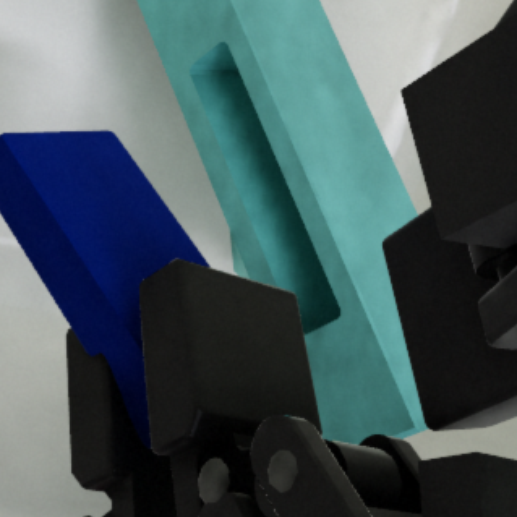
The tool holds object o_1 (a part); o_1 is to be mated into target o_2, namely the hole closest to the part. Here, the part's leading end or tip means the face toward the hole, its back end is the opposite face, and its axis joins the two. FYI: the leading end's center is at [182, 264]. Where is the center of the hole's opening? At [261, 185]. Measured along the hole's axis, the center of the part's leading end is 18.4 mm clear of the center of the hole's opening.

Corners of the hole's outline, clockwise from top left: [187, 68], [225, 38], [343, 316], [298, 338]
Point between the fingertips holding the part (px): [176, 292]
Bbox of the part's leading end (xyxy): [87, 127, 295, 417]
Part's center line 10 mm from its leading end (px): [127, 273]
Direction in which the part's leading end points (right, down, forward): [0.69, -0.06, 0.72]
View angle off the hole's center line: 39°
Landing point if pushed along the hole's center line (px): [272, 250]
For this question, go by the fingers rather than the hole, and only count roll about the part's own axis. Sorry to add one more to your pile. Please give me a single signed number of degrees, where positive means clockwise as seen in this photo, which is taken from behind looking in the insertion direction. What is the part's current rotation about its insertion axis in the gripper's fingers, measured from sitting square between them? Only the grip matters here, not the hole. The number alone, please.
-16
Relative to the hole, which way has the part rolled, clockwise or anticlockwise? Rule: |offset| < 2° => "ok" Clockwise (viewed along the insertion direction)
Anticlockwise
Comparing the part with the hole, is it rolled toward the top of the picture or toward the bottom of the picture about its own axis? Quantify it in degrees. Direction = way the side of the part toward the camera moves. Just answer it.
Up, 17°
